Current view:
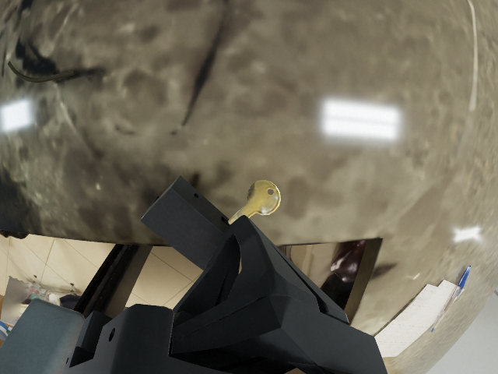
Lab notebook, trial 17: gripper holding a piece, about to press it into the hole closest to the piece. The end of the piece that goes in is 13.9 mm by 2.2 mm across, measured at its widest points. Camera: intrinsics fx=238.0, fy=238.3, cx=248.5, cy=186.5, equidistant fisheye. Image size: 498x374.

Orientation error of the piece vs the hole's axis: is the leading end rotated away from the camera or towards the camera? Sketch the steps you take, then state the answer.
If it were straight, the piece would be seen about 56° from end-on
It's seen about 65° from end-on
Its rear end leans 65 - 56 = 9° away from the camera, so its leading end points towards the camera
Answer: towards
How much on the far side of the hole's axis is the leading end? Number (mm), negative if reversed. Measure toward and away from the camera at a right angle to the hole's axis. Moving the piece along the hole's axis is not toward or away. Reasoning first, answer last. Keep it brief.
Leading end at [231, 225], hole at [230, 225]
Gap along the axis ≈ 4.0 mm
Pushed straight in, it lands at [226, 228]
Its miss has a component of 5.0 px towards the camera
Scale that way ≈ 0.97 px/mm
Offset = 5.0 / 0.97 = 5.2 mm
Answer: -5.2
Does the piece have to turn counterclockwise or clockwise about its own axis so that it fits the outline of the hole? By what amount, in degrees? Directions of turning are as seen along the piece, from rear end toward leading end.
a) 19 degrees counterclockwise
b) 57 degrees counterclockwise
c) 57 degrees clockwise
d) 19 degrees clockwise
a
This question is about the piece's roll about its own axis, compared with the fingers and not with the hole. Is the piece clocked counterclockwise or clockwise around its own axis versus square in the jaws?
clockwise
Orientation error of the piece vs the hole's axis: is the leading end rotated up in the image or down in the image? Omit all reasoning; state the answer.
down
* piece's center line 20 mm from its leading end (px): [256, 203]
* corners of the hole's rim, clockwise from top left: [221, 215], [239, 231], [238, 234], [220, 219]
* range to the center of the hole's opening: 14.4 cm
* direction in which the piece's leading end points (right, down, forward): [-0.71, 0.65, 0.27]
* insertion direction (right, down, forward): [-0.72, 0.55, 0.43]
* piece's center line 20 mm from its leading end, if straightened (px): [256, 208]
